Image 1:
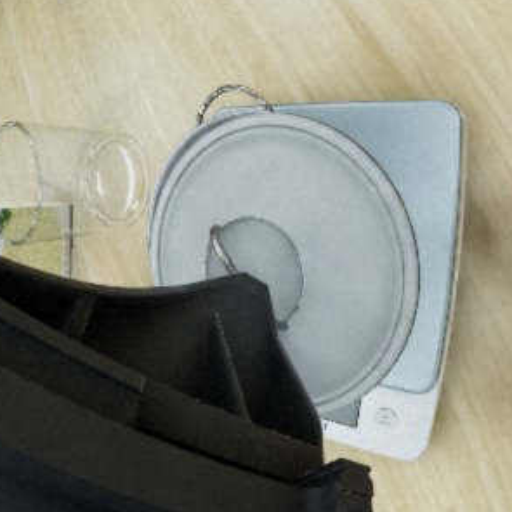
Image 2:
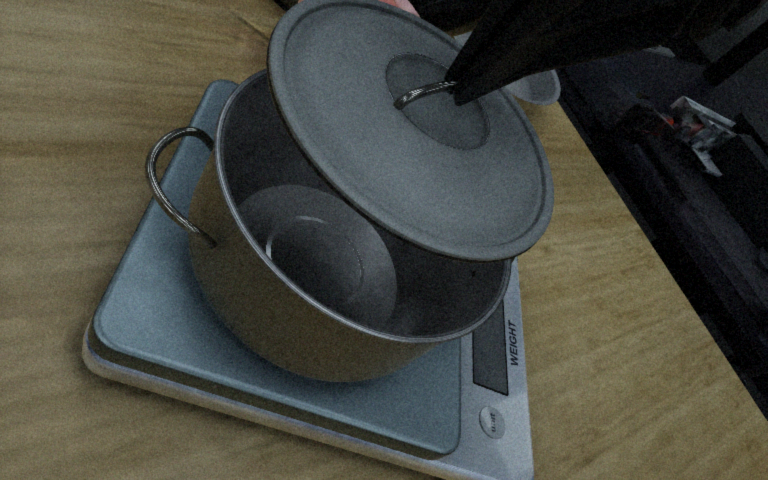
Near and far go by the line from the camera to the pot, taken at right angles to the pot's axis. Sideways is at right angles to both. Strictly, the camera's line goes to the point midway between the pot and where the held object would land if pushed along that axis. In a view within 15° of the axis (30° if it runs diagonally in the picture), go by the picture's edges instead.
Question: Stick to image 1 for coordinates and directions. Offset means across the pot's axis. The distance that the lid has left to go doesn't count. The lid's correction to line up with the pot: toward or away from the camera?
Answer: Away
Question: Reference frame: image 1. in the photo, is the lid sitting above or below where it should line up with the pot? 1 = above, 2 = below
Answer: 2
